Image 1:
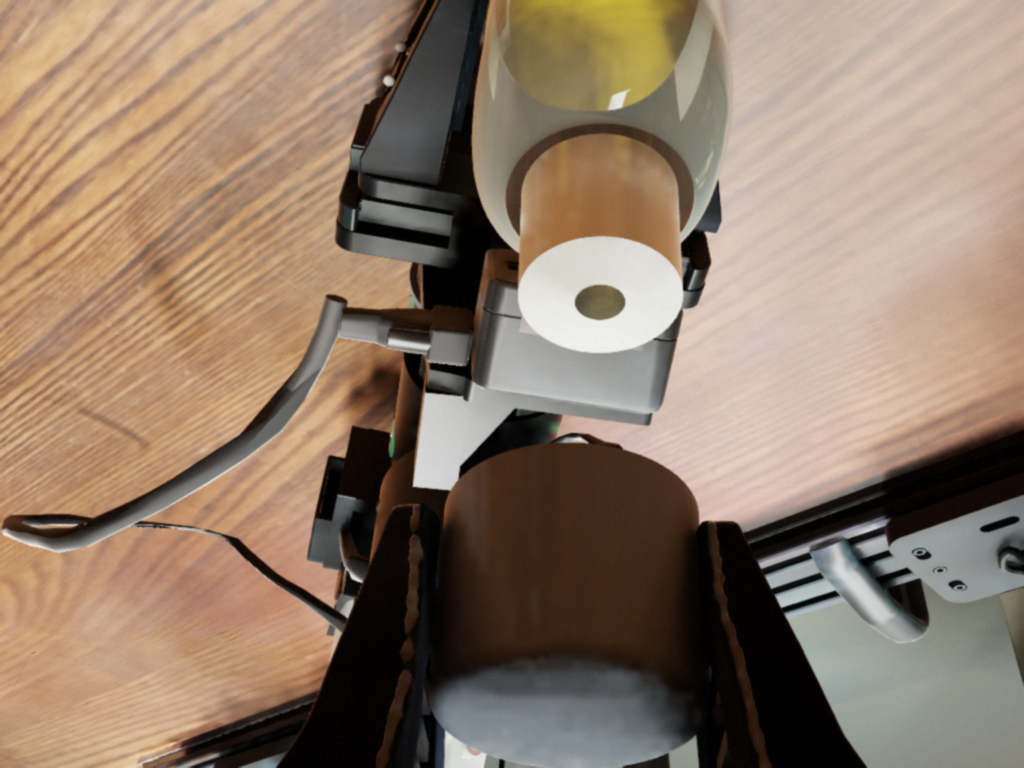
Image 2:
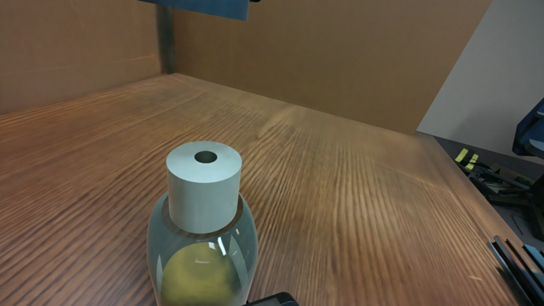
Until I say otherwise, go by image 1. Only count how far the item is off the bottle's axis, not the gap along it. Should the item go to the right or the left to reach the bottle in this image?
The right
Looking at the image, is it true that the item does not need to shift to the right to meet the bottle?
No
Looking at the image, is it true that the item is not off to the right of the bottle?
Yes
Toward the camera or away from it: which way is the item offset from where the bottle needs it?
Toward
